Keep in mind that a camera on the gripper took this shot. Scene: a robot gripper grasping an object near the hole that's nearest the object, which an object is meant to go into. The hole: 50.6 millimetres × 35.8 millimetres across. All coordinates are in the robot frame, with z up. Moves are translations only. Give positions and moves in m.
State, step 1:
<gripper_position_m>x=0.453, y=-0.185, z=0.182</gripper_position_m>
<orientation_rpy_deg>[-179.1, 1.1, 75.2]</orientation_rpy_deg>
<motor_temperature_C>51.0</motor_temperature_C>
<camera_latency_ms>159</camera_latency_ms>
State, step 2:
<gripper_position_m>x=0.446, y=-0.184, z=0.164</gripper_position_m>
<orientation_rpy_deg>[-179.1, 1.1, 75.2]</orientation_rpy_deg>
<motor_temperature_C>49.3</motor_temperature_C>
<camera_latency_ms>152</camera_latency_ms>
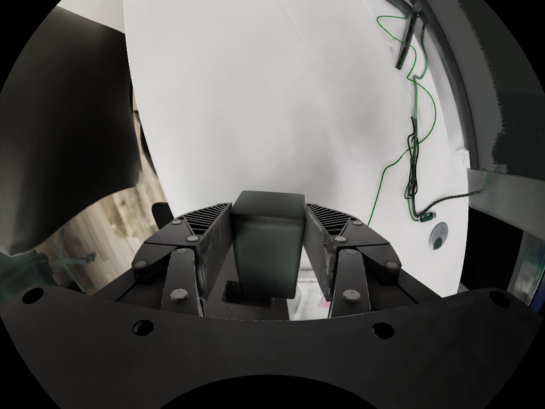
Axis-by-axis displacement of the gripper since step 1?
x=-0.007, y=0.001, z=-0.018

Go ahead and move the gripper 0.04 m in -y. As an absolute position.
x=0.446, y=-0.224, z=0.164
